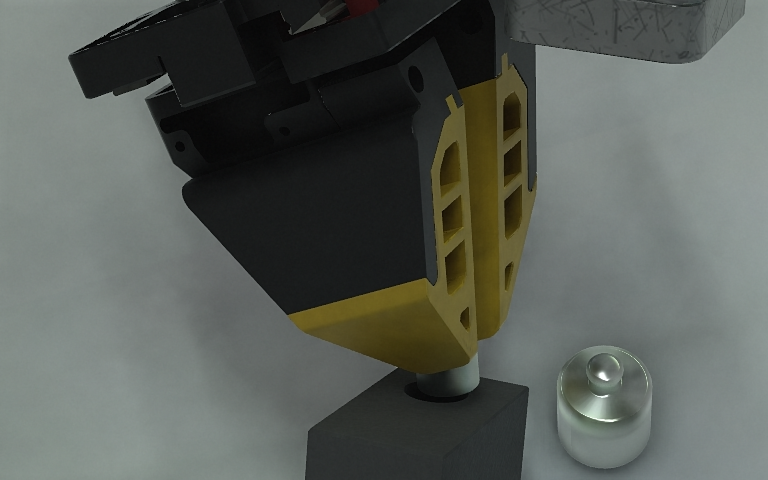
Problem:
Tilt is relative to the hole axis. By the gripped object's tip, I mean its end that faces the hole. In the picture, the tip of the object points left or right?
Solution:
right
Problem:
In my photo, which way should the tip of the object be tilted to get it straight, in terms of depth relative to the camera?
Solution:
Toward the camera
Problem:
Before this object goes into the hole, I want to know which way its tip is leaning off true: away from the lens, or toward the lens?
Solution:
Away from the lens
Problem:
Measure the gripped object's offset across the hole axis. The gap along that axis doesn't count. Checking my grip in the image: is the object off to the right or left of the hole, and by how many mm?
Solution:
Right, 3 mm
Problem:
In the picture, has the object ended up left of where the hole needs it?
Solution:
No
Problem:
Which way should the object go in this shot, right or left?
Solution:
It should go left.
